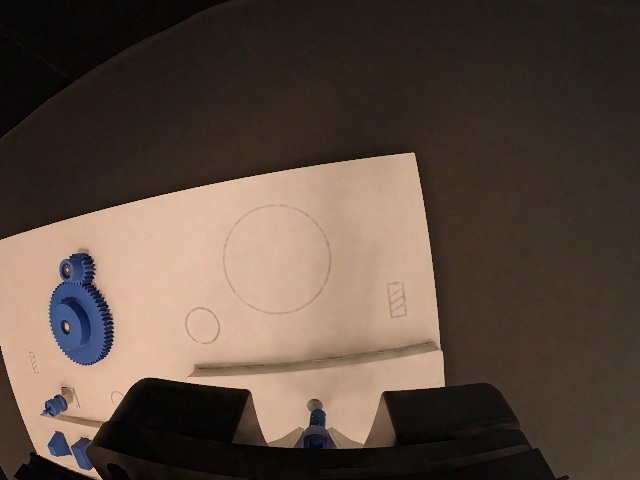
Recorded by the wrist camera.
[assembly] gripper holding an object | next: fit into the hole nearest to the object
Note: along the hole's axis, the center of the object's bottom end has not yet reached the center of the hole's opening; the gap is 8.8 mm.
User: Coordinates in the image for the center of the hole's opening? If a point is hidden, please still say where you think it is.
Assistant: (314, 405)
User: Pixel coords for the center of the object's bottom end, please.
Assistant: (318, 414)
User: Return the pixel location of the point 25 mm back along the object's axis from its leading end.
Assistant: (315, 440)
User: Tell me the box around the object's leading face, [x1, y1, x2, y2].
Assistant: [310, 408, 325, 421]
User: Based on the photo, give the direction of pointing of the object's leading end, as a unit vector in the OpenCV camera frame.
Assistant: [0.05, -0.02, 1.00]
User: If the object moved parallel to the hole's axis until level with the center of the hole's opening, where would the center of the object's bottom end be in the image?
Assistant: (319, 407)
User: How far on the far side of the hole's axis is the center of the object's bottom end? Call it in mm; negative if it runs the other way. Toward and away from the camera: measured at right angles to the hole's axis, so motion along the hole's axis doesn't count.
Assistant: 0.5
